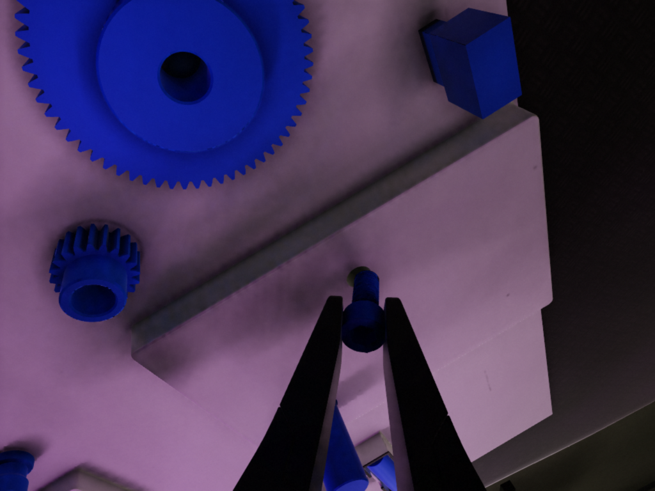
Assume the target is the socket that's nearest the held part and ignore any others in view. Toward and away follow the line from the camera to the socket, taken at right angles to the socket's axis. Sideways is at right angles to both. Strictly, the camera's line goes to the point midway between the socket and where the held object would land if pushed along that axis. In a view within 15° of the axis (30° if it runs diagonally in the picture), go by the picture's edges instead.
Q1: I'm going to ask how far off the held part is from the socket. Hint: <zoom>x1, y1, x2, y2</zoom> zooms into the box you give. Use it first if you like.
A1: <zoom>320, 220, 470, 370</zoom>
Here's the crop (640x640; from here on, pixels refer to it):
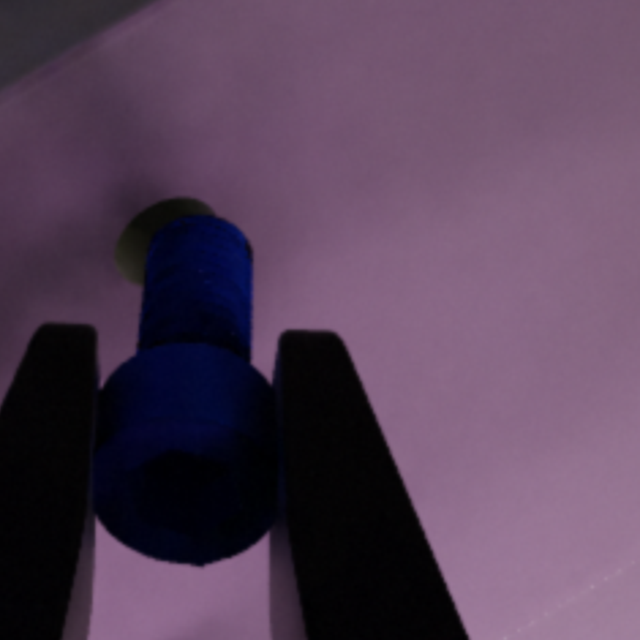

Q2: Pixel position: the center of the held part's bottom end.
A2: [199, 254]

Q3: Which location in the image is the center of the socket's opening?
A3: [167, 243]

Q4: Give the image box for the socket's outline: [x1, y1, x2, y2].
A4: [117, 199, 217, 286]

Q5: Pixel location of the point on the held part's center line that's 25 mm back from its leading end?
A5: [181, 464]

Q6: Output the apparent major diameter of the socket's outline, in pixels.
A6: 109 px

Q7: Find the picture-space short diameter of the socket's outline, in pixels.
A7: 76 px

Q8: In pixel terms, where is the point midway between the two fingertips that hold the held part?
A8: [168, 355]

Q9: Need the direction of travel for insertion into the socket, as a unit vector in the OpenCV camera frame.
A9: [-0.33, -0.56, 0.76]

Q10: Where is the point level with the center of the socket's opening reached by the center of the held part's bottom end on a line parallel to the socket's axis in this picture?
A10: [171, 211]

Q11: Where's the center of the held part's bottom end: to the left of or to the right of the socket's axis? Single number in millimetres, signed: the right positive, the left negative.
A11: 1.7

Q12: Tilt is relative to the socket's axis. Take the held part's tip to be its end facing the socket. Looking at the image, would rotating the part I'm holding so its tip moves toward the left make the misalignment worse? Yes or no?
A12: No

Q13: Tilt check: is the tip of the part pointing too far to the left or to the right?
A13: right

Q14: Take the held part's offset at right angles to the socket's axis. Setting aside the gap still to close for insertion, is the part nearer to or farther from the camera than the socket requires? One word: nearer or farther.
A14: nearer

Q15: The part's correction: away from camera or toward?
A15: Away from the camera.

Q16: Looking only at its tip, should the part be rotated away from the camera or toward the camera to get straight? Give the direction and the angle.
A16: Toward the camera, 19°

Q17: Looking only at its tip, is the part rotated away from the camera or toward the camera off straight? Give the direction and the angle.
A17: Away from the camera, 19°
